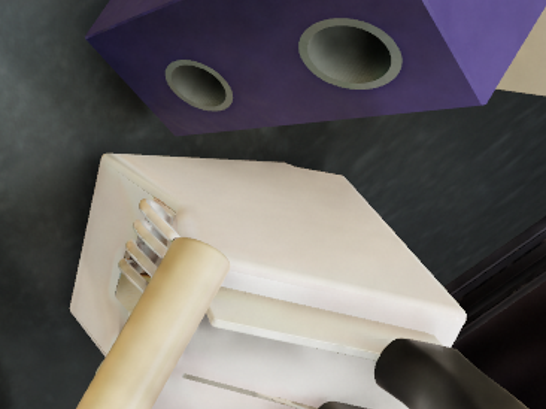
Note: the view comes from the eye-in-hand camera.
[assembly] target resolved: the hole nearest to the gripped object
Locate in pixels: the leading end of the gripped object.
(203, 251)
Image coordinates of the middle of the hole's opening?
(347, 55)
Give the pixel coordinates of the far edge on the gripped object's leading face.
(198, 259)
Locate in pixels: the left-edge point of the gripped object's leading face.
(174, 237)
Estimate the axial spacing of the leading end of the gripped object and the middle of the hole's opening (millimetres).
57 mm
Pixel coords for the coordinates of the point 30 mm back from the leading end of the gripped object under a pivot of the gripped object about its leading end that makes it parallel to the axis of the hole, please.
(136, 354)
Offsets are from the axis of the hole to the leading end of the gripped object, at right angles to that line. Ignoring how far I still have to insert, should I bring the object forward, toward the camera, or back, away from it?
I should bring it forward.
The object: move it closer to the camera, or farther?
Closer
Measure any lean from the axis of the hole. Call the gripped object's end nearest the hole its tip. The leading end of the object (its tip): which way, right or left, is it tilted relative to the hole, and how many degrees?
Left, 3°
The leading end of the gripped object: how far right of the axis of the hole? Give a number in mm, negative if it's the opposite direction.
-4
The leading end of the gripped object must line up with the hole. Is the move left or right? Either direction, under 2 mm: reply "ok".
Right
